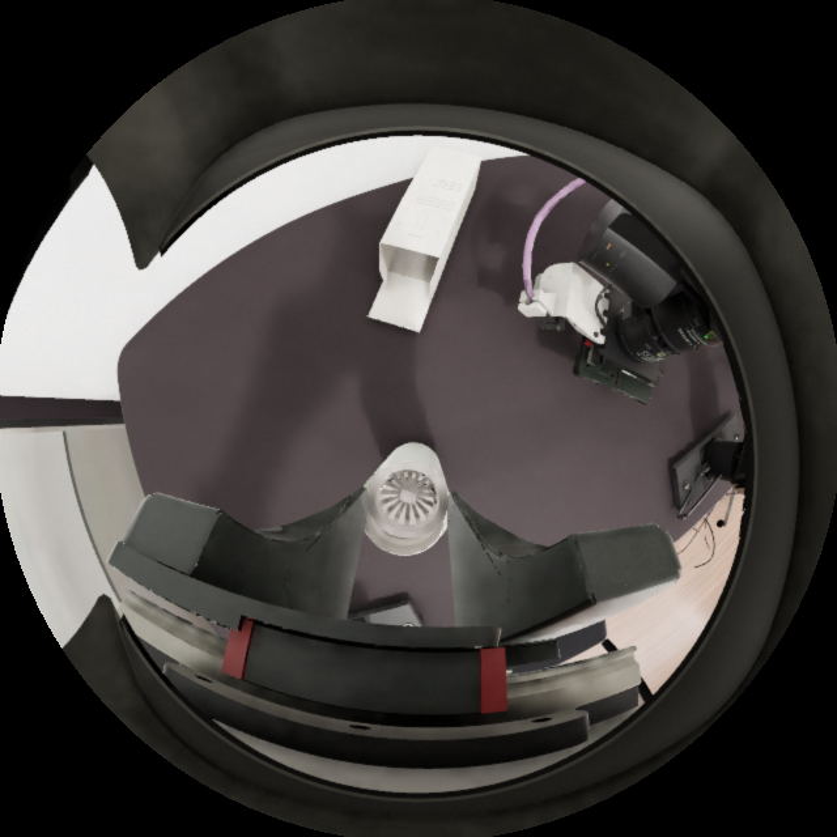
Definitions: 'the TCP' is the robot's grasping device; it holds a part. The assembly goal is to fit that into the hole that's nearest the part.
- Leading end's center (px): (408, 493)
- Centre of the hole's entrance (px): (402, 518)
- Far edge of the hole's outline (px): (395, 553)
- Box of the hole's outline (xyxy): [362, 479, 443, 553]
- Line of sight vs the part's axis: 15°
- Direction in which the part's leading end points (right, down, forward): [0.02, 0.00, 1.00]
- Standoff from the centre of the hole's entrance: 0.5 mm
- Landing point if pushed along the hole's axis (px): (408, 492)

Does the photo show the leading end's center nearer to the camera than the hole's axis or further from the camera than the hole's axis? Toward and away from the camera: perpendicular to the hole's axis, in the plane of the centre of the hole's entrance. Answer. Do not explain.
Nearer

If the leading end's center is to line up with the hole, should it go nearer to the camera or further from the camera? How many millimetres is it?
Further, 16.2 mm
